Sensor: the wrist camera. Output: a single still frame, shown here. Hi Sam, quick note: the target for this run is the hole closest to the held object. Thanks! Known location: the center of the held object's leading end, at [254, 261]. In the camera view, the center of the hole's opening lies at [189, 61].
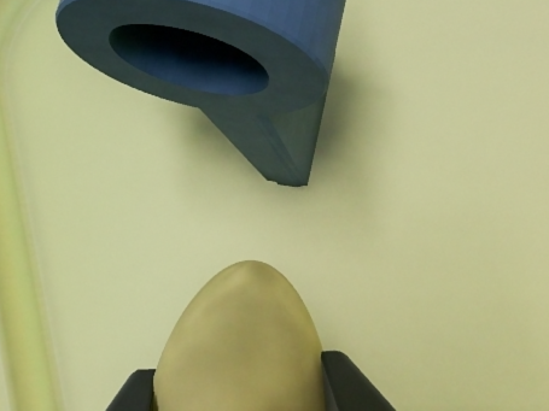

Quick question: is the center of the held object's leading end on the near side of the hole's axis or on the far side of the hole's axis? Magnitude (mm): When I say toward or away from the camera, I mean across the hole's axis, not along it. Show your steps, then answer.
Leading end at [254, 261], hole at [189, 61]
Gap along the axis ≈ 27.8 mm
Pushed straight in, it lands at [297, 69]
Its miss has a component of 17.5 px to the near side
Scale that way ≈ 2.59 px/mm
Offset = 17.5 / 2.59 = 6.8 mm
=> 6.8 mm to the near side
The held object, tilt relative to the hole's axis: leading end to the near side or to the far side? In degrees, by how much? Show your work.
Leading end at [254, 261]
10 mm back along its center line: [248, 338]
If it were straight, that would be at [236, 337]
The difference has a component of 0.8 px to the near side
At about 0.88 px/mm, that's 0.8 / 0.88 = 0.9 mm
Its rear end leans asin(0.9 / 10) = 5° that way, so its leading end points to the far side
=> 5 deg to the far side
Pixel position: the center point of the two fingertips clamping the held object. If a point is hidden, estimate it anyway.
[237, 398]
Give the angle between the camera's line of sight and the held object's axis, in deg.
76
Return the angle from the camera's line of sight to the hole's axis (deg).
69
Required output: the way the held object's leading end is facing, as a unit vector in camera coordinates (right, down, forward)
[0.10, -0.91, 0.40]
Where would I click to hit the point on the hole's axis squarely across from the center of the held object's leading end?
[141, 241]
